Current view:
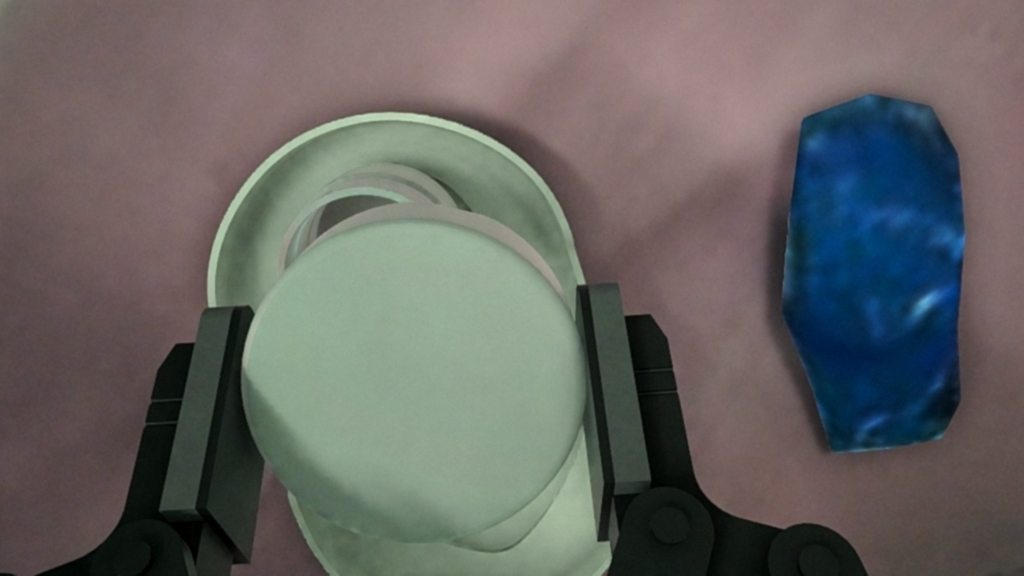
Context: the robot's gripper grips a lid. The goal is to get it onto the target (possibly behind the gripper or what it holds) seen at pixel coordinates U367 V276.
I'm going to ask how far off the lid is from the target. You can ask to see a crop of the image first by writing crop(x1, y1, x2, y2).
crop(180, 56, 700, 576)
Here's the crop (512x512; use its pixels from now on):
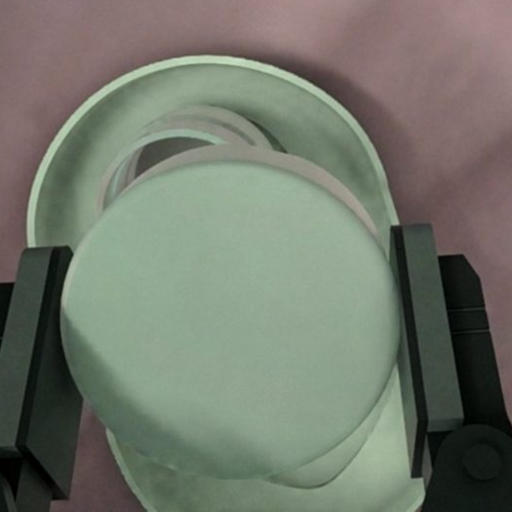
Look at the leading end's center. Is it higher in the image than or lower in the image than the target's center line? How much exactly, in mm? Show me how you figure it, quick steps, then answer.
Leading end at (239, 292), target at (184, 217)
Gap along the axis ≈ 64.4 mm
Pushed straight on, it lands at (258, 213)
Its miss has a component of 3.5 px toward the top of the picture
Scale that way ≈ 3.78 px/mm
Offset = 3.5 / 3.78 = 0.9 mm
Answer: Higher, 0.9 mm
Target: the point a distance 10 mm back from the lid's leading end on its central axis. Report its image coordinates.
(235, 311)
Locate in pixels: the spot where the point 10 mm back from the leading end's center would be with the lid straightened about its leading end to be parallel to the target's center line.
(234, 311)
